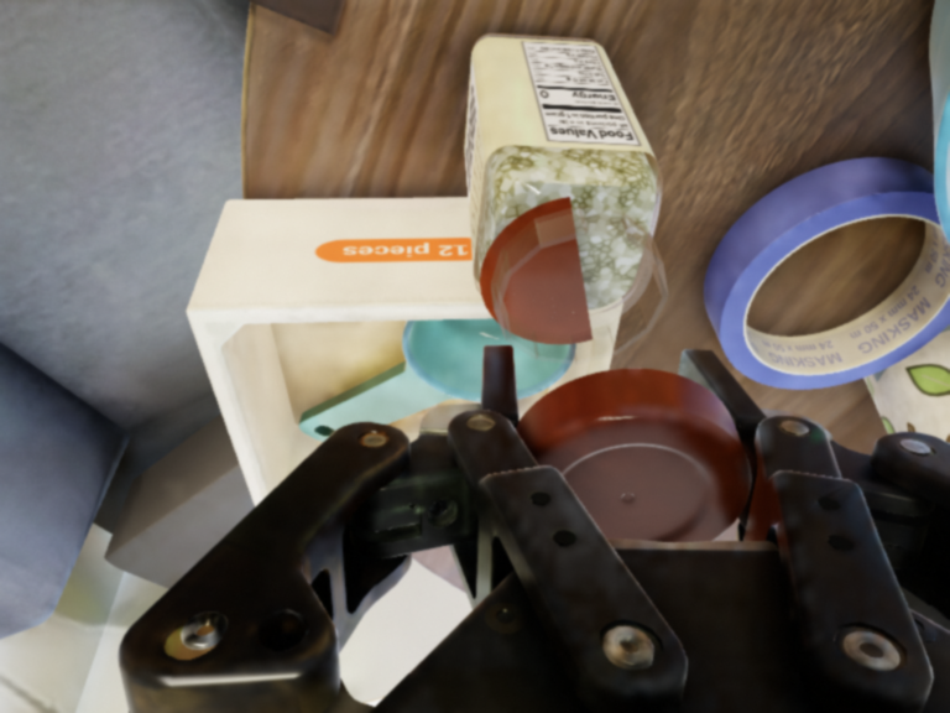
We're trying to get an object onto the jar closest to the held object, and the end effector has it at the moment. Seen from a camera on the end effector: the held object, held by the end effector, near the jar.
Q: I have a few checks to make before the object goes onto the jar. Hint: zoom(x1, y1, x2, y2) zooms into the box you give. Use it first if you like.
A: zoom(390, 140, 850, 600)
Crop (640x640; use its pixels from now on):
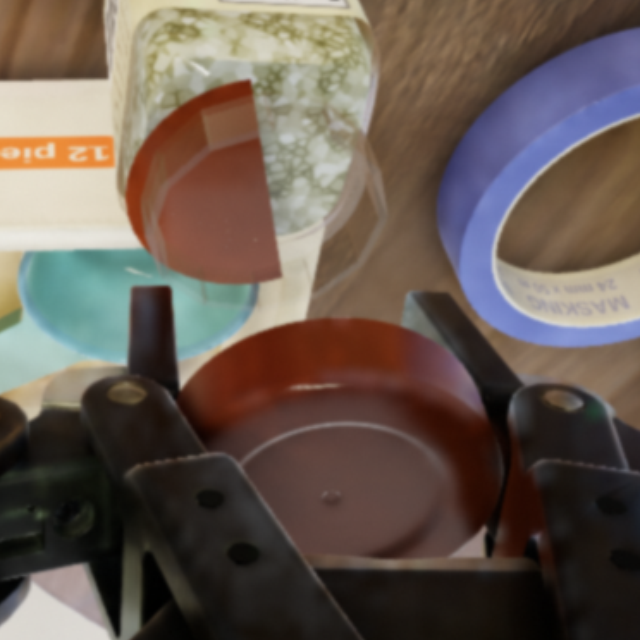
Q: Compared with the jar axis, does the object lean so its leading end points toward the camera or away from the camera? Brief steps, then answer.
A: If it were straight, the object would be seen about 54° from end-on
It's seen about 47° from end-on
Its tail end leans 54 - 47 = 7° toward the camera, so its leading end points away from the camera
=> Away
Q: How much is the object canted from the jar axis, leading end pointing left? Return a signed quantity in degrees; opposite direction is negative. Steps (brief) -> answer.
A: Leading end at (319, 436)
10 mm back along its center line: (330, 490)
If it were straight, that would be at (334, 495)
The difference has a component of 2.7 px left
At about 7.52 px/mm, that's 2.7 / 7.52 = 0.4 mm
Its tail end leans asin(0.4 / 10) = 2° that way, so its leading end points right
=> -2
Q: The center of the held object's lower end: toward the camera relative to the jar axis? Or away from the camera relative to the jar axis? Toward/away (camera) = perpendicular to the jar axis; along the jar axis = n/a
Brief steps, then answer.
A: Leading end at (319, 436), jar at (265, 227)
Gap along the axis ≈ 34.5 mm
Pushed straight on, it lands at (277, 272)
Its miss has a component of 46.4 px away from the camera
Scale that way ≈ 4.45 px/mm
Offset = 46.4 / 4.45 = 10.4 mm
=> Away
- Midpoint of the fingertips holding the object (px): (281, 334)
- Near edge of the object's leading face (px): (290, 319)
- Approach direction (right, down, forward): [-0.06, -0.70, 0.71]
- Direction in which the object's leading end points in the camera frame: [0.01, -0.62, 0.79]
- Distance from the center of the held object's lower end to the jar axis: 10.4 mm
